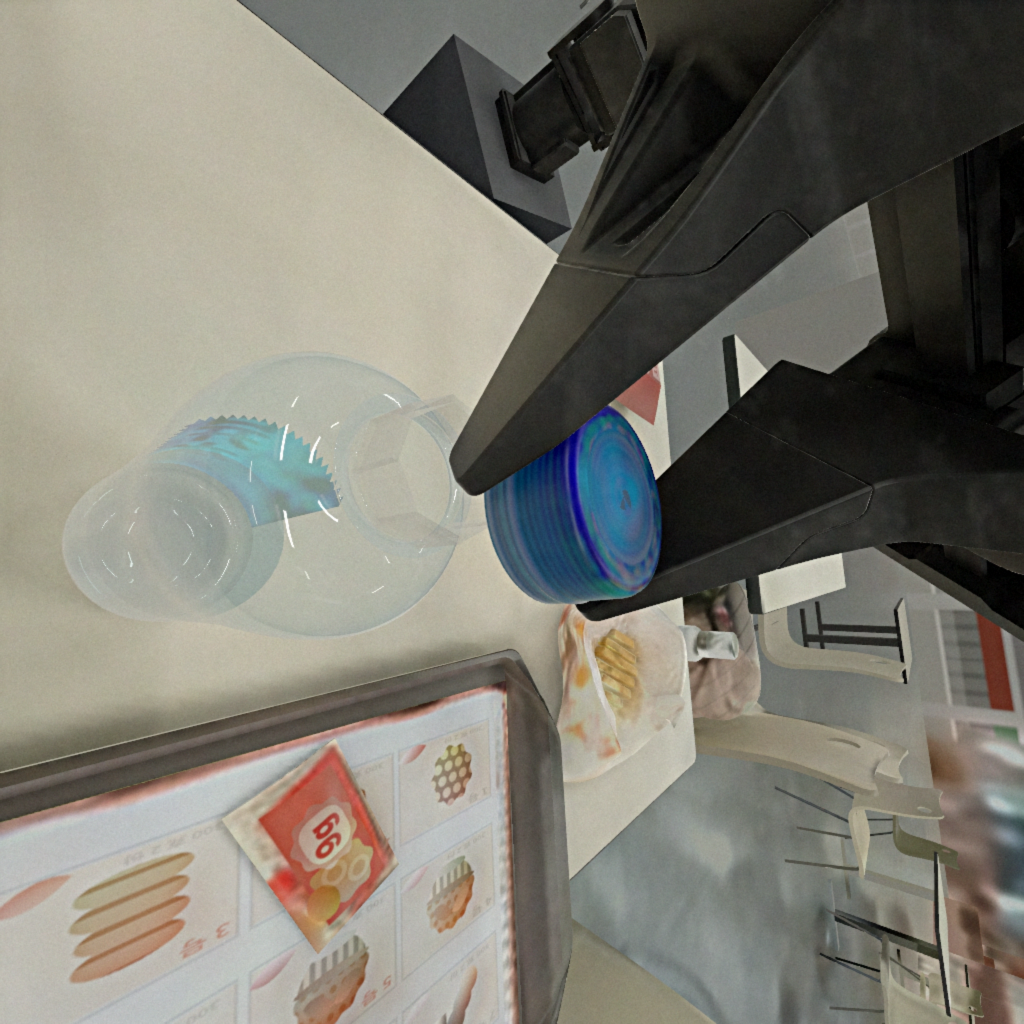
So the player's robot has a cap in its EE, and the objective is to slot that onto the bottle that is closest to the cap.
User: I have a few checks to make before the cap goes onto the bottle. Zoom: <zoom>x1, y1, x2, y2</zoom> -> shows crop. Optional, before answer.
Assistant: <zoom>280, 350, 690, 760</zoom>
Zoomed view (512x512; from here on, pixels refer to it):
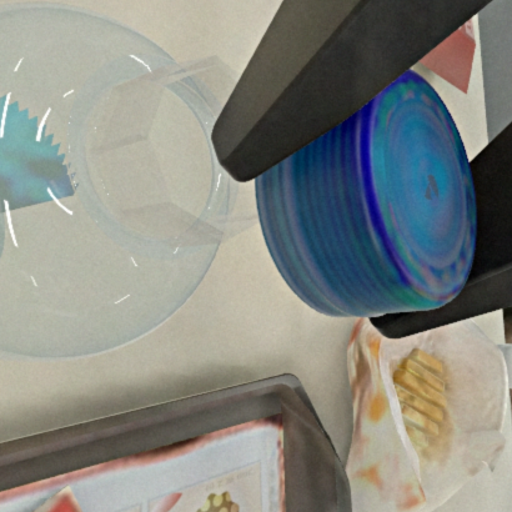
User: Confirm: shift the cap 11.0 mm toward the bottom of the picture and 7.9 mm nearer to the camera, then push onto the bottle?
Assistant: Not yet. That move goes the wrong way. Tilt the cap's rear end 2° toward the bottom of the picture, pivoting on its leading end. Move the cap 11.0 mm toward the top of the picture and 7.9 mm nearer to the camera. Then slide it straight on.
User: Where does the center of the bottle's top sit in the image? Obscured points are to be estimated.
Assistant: [219, 147]
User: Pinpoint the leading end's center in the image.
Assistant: [330, 202]
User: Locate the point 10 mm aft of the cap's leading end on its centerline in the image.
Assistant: [391, 190]
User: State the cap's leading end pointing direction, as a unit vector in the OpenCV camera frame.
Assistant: [-0.76, 0.16, 0.63]
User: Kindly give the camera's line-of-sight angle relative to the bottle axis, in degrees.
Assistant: 44
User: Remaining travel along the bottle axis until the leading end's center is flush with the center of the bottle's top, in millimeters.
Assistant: 11.8 mm
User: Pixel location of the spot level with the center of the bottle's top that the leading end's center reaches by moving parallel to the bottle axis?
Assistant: [270, 211]
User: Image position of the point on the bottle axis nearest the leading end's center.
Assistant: [280, 131]
